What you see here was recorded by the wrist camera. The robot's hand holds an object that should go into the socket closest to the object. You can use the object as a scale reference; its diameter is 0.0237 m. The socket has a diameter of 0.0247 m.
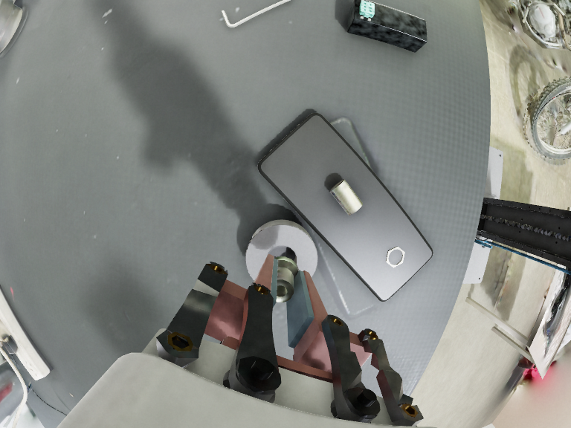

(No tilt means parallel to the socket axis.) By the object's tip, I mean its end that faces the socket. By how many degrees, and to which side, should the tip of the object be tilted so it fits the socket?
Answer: 3° to the left

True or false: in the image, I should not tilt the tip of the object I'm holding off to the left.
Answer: False

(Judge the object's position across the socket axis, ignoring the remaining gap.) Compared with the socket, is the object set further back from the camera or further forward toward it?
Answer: Further forward

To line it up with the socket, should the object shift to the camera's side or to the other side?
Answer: the other side

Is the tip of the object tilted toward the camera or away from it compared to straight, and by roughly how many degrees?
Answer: Toward the camera, 3°
